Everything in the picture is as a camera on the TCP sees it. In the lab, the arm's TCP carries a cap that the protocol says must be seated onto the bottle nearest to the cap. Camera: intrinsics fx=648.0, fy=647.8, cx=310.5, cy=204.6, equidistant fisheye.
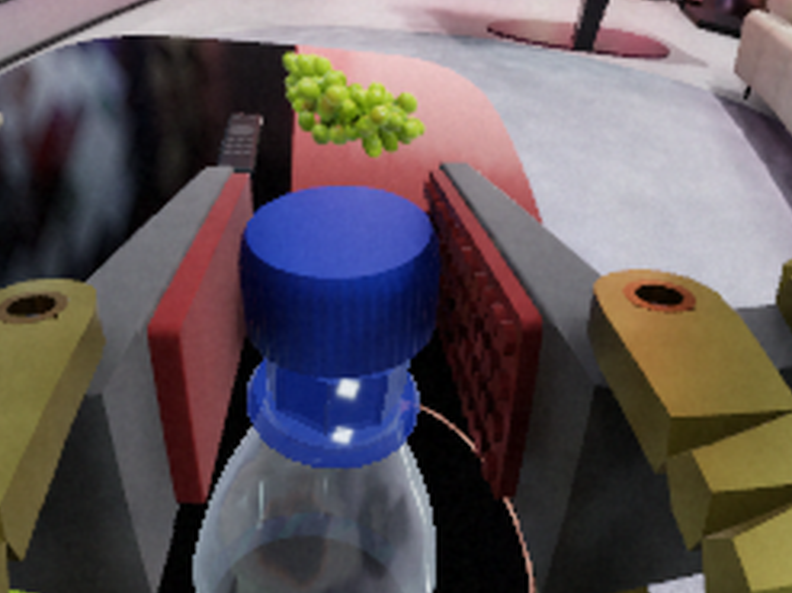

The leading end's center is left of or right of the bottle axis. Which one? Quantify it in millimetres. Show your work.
Leading end at (340, 314), bottle at (339, 331)
Gap along the axis ≈ 6.2 mm
Pushed straight on, it lands at (337, 342)
Its miss has a component of 1.0 px left
Scale that way ≈ 6.03 px/mm
Offset = 1.0 / 6.03 = 0.2 mm
Answer: 0.2 mm left
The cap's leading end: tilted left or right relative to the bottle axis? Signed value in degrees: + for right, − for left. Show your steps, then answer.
Leading end at (340, 314)
10 mm back along its center line: (339, 261)
If it were straight, that would be at (344, 263)
The difference has a component of 6.0 px left
At about 6.69 px/mm, that's 6.0 / 6.69 = 0.9 mm
Its back end leans asin(0.9 / 10) = 5° that way, so its leading end points right
Answer: 5
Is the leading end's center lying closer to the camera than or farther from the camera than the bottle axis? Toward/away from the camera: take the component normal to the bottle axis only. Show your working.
Leading end at (340, 314), bottle at (339, 331)
Gap along the axis ≈ 6.2 mm
Pushed straight on, it lands at (337, 342)
Its miss has a component of 11.8 px closer to the camera
Scale that way ≈ 4.04 px/mm
Offset = 11.8 / 4.04 = 2.9 mm
Answer: closer
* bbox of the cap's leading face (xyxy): [244, 262, 436, 379]
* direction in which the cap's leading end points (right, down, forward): [0.04, 0.89, 0.46]
